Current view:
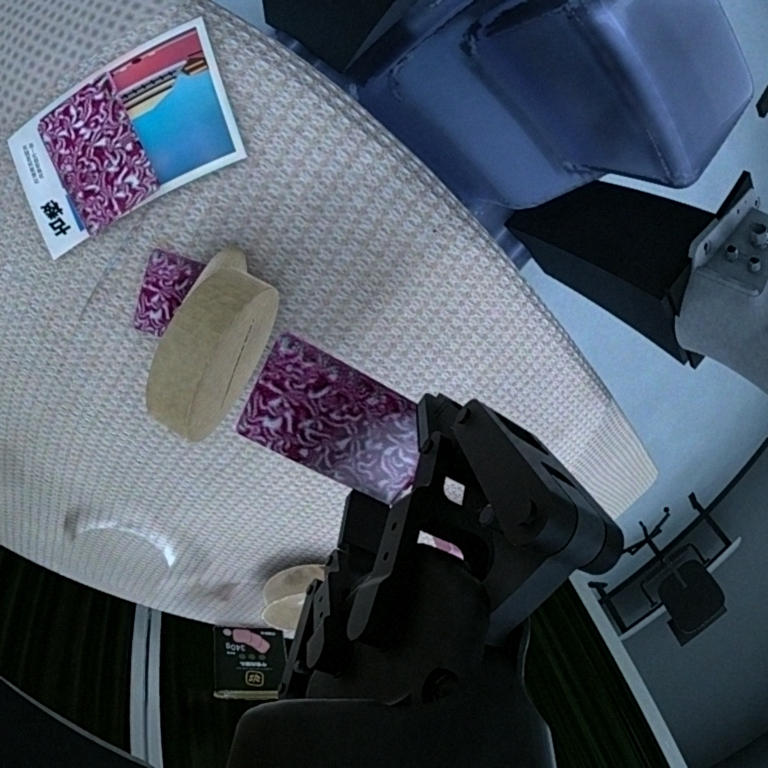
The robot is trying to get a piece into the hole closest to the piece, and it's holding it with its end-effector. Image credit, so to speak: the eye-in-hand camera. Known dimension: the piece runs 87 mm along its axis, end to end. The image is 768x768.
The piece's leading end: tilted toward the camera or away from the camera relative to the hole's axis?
Toward
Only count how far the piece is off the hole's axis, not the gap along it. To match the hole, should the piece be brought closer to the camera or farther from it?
Farther
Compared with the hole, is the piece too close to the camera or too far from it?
Too close
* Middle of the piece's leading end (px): [255, 383]
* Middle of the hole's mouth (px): [235, 367]
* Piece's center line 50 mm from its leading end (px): [355, 437]
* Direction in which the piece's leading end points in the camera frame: [-0.85, -0.47, -0.22]
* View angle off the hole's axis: 75.4 deg
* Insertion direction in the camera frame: [-0.88, -0.47, -0.11]
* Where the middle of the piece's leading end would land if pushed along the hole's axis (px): [216, 362]
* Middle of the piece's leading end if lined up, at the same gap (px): [268, 385]
